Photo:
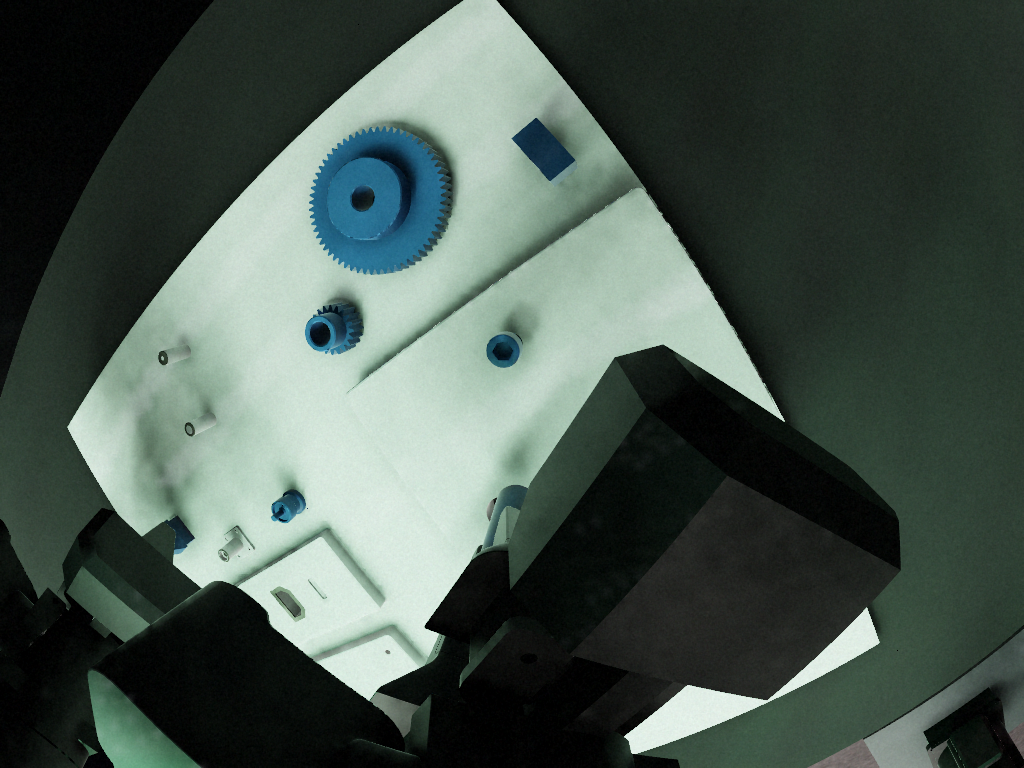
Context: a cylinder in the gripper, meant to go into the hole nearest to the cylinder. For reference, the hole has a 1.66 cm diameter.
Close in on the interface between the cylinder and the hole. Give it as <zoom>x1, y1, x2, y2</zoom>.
<zoom>460, 420, 610, 570</zoom>
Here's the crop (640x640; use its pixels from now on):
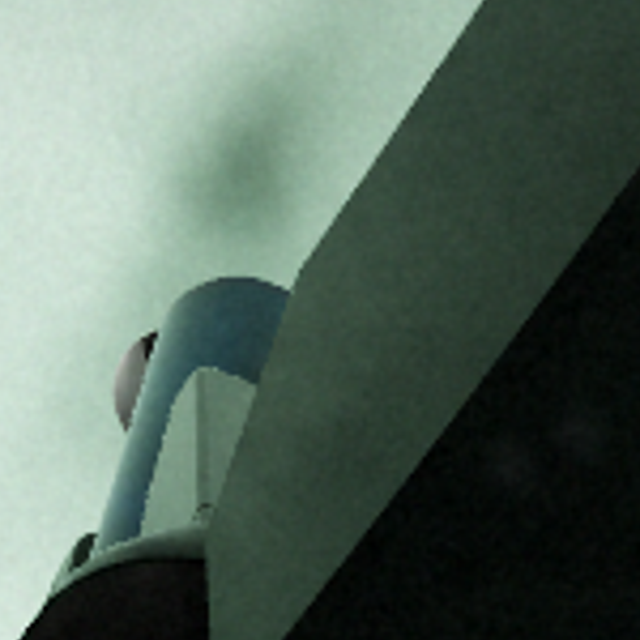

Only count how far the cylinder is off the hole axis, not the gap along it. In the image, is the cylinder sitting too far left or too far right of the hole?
Right

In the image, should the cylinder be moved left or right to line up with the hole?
Left

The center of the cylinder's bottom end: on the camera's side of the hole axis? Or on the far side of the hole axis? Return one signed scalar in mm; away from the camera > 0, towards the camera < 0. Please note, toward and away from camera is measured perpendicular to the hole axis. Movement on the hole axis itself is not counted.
-14.9

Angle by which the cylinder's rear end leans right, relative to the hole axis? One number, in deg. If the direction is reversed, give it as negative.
4

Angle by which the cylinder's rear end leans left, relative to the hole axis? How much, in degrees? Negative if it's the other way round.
-4
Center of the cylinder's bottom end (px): [242, 348]
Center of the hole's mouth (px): [195, 400]
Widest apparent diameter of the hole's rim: 168 px
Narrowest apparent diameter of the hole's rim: 142 px
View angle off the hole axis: 30°
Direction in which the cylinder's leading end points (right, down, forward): [0.12, -0.29, 0.95]
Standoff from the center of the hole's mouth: 13.8 mm
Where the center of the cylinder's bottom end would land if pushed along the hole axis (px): [266, 286]
